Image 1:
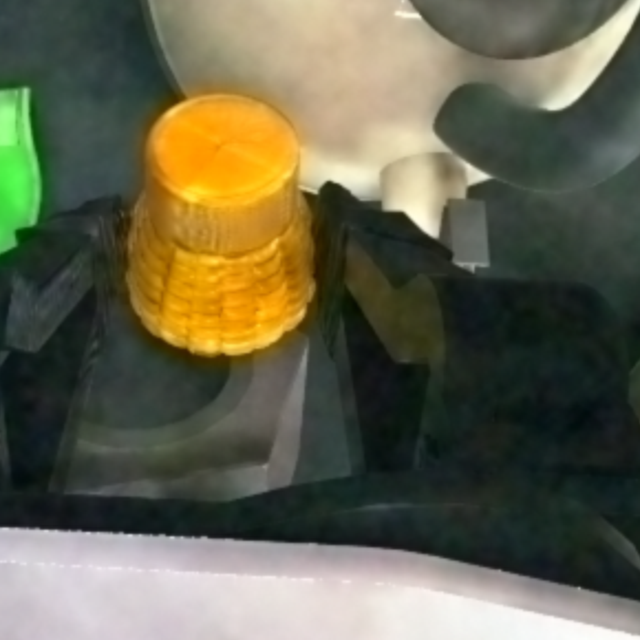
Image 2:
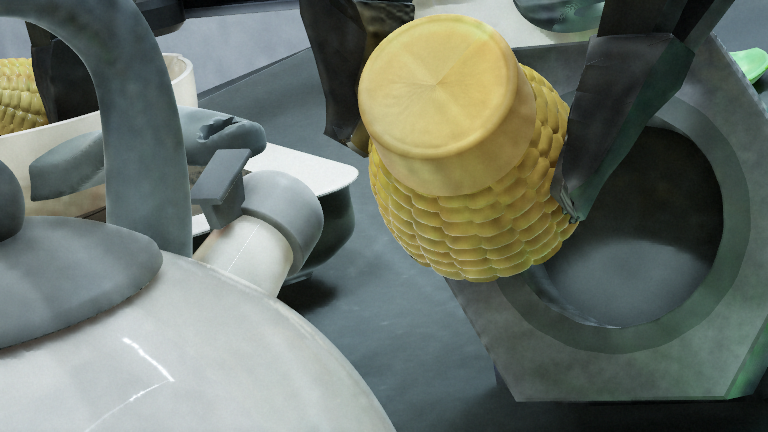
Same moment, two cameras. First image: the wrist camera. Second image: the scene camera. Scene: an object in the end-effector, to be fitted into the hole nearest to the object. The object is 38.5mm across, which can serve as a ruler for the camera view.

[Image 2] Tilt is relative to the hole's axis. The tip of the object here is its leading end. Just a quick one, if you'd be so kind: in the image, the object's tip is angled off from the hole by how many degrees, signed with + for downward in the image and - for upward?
+18°
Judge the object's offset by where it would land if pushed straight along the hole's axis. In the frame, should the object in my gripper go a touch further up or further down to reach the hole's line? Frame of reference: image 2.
down
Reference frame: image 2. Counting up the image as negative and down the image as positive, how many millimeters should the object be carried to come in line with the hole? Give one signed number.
+5 mm
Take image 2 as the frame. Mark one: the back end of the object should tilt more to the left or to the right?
left
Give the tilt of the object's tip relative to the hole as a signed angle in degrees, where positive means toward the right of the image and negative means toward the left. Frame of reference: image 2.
-4°
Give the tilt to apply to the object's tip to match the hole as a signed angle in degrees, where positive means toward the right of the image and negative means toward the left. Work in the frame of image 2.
+4°
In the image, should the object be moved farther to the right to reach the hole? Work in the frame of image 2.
Yes
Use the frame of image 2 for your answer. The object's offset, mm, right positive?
-18 mm
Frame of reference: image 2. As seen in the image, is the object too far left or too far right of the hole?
Too far left
